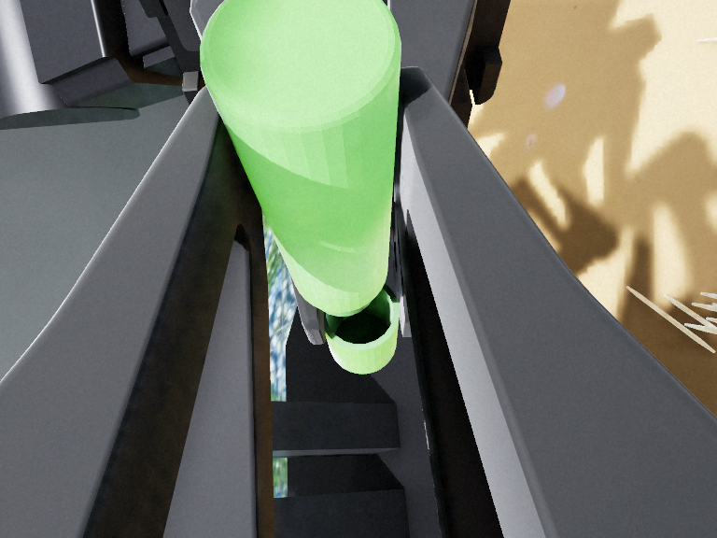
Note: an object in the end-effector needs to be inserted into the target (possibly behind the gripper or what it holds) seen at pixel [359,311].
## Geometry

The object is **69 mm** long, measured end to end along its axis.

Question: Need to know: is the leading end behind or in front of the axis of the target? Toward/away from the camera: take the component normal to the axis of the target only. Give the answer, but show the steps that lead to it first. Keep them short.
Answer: Leading end at [342, 283], target at [359, 311]
Gap along the axis ≈ 13.4 mm
Pushed straight in, it lands at [346, 305]
Its miss has a component of 7.3 px away from the viewer
Scale that way ≈ 3.94 px/mm
Offset = 7.3 / 3.94 = 1.9 mm
Answer: Behind

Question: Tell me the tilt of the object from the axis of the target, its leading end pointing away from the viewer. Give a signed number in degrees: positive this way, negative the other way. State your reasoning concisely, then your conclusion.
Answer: If it were straight, the object would be seen about 23° from end-on
It's seen about 20° from end-on
Its rear end leans 23 - 20 = 3° toward the viewer, so its leading end points away from the viewer
Answer: +3

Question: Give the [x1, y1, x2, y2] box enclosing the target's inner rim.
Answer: [326, 280, 393, 343]

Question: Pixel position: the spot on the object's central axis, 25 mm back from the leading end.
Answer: [334, 235]

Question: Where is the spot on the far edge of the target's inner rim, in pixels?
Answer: [355, 280]

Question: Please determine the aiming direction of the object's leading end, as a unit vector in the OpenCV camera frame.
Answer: [0.03, 0.36, 0.93]

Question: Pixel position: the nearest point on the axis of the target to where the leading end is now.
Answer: [357, 289]
